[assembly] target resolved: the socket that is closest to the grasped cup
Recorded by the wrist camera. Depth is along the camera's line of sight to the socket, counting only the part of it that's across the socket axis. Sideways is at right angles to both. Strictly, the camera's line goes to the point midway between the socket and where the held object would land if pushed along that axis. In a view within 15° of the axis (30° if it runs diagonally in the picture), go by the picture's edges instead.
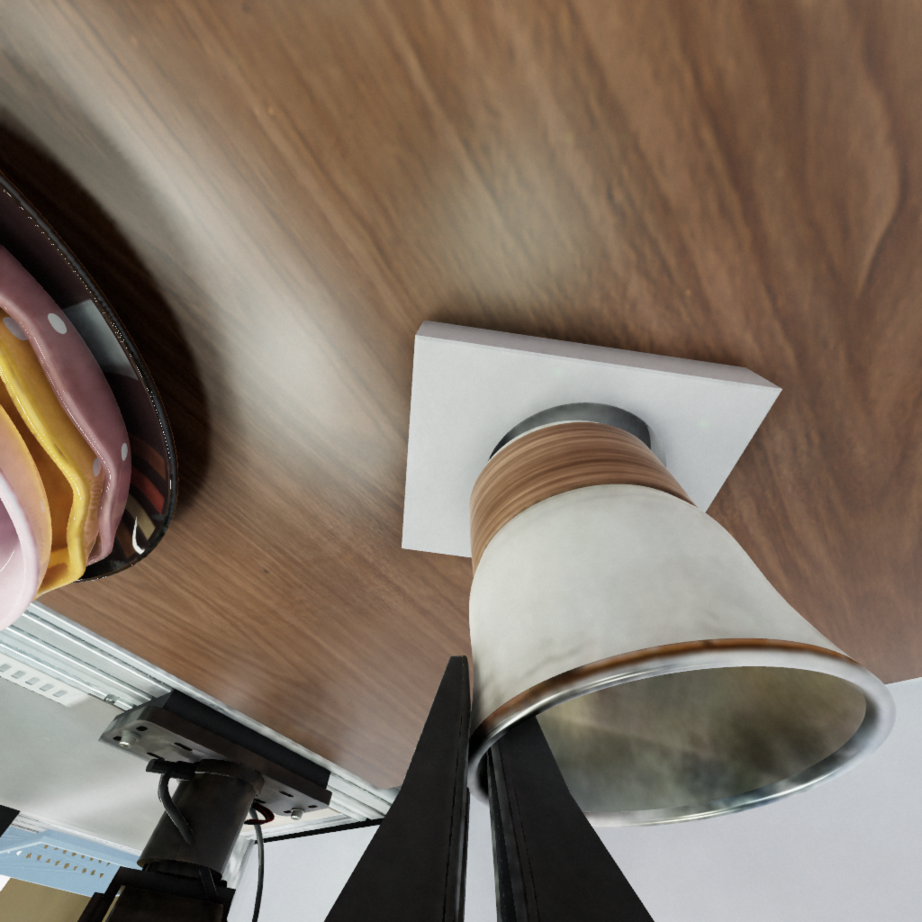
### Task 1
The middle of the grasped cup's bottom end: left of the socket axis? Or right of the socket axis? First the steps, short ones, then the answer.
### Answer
Leading end at (559, 495), socket at (572, 484)
Gap along the axis ≈ 11.7 mm
Pushed straight in, it lands at (555, 477)
Its miss has a component of 14.5 px left
Scale that way ≈ 2.55 px/mm
Offset = 14.5 / 2.55 = 5.7 mm
Answer: left
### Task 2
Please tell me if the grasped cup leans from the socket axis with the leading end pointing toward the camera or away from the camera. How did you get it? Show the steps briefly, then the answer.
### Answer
If it were straight, the grasped cup would be seen about 39° from end-on
It's seen about 42° from end-on
Its tail end leans 42 - 39 = 3° away from the camera, so its leading end points toward the camera
Answer: toward
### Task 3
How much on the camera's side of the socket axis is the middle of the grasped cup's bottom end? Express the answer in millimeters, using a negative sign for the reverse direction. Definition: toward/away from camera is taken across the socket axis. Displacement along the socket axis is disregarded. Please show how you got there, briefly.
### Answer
Leading end at (559, 495), socket at (572, 484)
Gap along the axis ≈ 11.7 mm
Pushed straight in, it lands at (555, 477)
Its miss has a component of 11.4 px toward the camera
Scale that way ≈ 1.99 px/mm
Offset = 11.4 / 1.99 = 5.7 mm
Answer: 5.7
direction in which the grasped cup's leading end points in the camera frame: [-0.03, -0.55, 0.83]
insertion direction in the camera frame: [0.06, -0.54, 0.84]
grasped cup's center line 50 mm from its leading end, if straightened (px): (590, 610)
